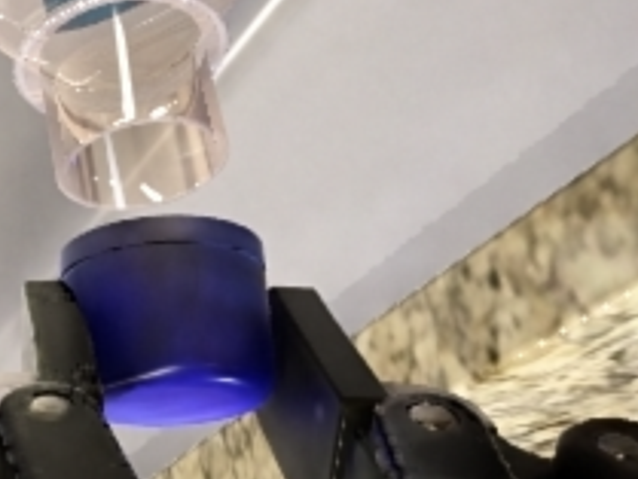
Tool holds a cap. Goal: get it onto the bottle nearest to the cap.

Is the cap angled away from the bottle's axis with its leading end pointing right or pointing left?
right

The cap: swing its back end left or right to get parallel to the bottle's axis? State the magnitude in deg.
right, 7°

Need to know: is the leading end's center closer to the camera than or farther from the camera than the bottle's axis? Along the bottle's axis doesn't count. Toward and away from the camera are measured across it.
farther

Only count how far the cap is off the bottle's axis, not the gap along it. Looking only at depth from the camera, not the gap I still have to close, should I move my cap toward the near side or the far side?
Toward the near side.

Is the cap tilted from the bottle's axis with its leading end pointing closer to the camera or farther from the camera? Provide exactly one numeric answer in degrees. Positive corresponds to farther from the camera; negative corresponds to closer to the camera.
-5

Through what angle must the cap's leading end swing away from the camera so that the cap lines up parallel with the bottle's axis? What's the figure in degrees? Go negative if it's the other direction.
+5
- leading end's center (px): [159, 254]
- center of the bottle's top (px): [142, 165]
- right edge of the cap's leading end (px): [263, 245]
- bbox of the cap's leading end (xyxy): [57, 213, 262, 289]
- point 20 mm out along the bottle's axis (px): [168, 288]
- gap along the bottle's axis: 8 mm
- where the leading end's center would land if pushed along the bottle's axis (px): [149, 208]
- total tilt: 8°
